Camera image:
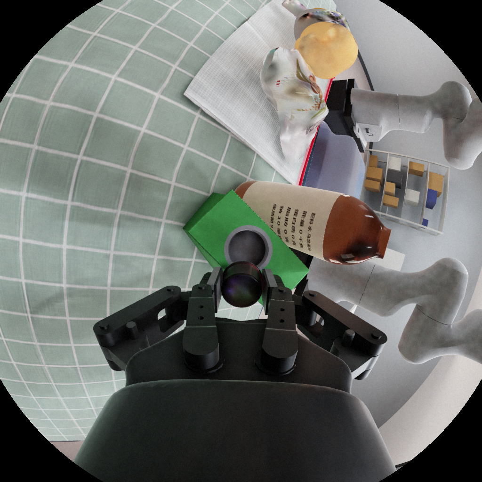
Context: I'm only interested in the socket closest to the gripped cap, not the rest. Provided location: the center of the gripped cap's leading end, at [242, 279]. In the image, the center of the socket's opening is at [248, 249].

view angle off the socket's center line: 8°
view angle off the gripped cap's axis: 28°
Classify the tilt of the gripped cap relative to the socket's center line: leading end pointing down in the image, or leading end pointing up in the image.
up
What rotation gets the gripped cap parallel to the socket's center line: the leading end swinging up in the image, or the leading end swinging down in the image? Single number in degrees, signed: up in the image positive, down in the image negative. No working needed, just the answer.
-18
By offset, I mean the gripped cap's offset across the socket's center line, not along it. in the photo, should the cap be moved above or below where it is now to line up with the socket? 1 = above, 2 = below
1
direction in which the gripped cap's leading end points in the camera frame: [0.04, -0.29, 0.96]
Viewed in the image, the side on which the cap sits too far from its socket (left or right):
Left
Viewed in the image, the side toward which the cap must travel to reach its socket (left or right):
Right
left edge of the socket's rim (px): [228, 249]
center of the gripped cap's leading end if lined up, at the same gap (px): [249, 249]
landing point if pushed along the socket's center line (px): [241, 277]
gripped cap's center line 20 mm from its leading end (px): [241, 291]
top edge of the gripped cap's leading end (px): [242, 260]
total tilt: 20°
